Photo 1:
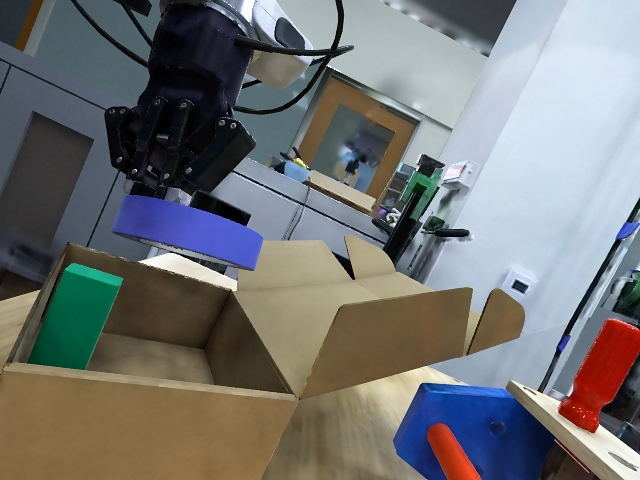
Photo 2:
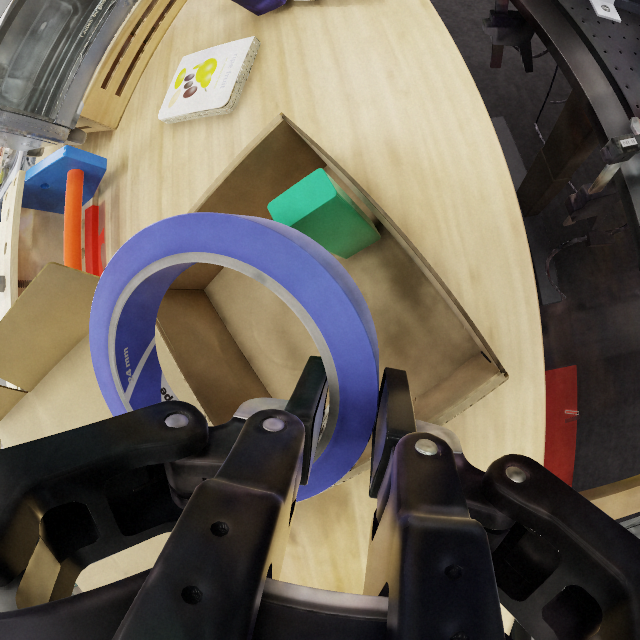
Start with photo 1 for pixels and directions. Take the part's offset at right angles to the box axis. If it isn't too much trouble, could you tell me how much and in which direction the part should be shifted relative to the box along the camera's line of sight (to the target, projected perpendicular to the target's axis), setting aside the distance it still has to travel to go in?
15 mm toward the camera
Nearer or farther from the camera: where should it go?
nearer
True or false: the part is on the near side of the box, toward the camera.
False
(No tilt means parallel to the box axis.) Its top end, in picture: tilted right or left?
left
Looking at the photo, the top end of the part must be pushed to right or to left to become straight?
right
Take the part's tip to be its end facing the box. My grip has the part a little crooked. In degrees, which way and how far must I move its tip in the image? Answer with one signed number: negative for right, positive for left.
5°
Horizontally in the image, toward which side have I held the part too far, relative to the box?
The left.
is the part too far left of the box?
yes
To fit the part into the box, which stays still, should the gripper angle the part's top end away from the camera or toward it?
Angle the top end 17 degrees toward the camera.
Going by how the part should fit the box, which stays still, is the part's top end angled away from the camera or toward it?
The top end is angled 17 degrees away from the camera.
